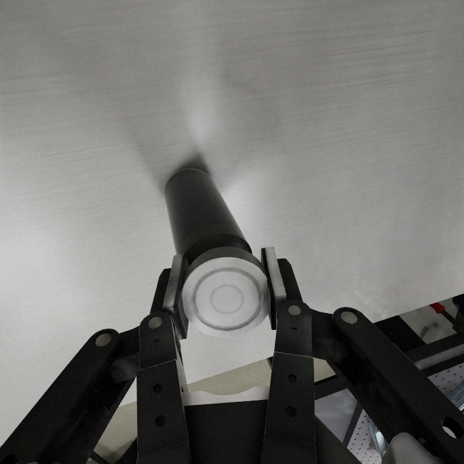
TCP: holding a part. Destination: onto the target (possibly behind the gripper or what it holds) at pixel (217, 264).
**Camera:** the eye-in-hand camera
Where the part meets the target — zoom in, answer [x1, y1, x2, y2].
[140, 190, 280, 330]
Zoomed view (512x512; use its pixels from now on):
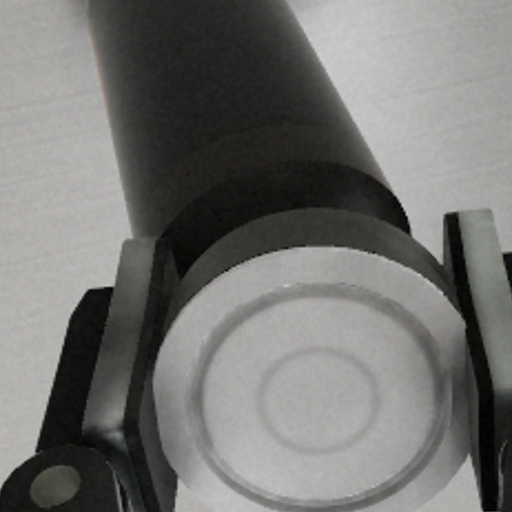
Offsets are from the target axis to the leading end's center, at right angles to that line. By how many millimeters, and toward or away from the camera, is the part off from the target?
2 mm toward the camera.
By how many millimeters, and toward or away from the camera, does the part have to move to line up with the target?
2 mm away from the camera.
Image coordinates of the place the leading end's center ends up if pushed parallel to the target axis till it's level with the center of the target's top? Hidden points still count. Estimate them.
(284, 265)
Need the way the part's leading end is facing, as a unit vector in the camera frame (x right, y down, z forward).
[-0.03, -0.31, 0.95]
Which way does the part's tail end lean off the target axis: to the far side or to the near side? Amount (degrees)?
near side, 20 deg
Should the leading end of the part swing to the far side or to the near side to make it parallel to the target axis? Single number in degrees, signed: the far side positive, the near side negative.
-20
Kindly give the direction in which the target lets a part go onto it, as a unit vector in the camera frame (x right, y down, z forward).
[-0.28, -0.55, 0.79]
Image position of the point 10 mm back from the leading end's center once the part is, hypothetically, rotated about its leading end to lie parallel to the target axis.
(337, 405)
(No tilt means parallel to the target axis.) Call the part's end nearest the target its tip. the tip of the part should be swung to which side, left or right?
left
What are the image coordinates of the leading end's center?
(316, 350)
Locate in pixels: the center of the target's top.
(282, 274)
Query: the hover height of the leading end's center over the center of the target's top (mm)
18 mm
